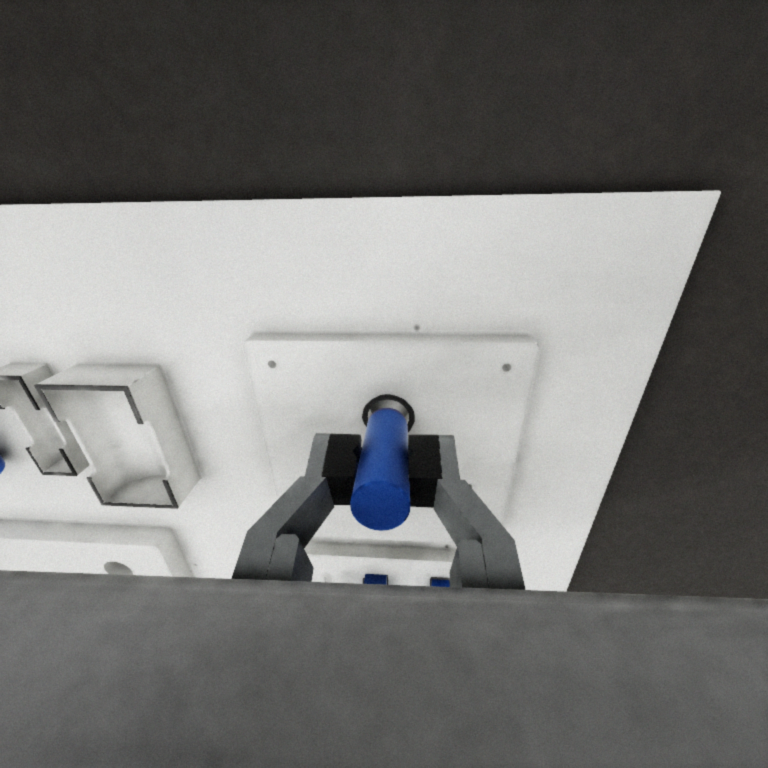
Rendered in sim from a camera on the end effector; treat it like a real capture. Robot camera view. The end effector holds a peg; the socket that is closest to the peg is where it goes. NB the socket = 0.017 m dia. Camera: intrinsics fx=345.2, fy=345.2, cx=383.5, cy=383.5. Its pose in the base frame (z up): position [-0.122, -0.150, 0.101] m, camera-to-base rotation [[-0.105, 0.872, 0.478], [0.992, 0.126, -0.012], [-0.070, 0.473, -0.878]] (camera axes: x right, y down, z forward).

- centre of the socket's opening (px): (388, 417)

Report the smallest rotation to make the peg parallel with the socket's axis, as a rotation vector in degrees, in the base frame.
[0, 9, 0]

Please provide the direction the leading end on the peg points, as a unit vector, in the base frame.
[0.16, 0.00, -0.99]
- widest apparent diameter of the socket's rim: 41 px
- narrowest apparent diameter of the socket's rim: 34 px
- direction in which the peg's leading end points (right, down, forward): [0.05, -0.33, 0.94]
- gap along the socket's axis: 6.0 mm
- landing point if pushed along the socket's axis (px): (388, 417)
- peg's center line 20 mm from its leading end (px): (384, 451)

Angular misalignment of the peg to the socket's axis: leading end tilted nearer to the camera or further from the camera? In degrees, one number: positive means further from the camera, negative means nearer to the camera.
+9

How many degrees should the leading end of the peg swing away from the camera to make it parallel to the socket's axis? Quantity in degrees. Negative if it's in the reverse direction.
-9
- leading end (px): (387, 425)

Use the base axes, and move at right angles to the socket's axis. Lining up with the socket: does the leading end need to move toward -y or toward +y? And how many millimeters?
0.0 mm

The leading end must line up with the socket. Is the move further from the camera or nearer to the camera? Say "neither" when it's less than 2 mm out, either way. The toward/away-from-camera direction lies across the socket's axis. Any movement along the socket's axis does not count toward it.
neither
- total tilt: 9°
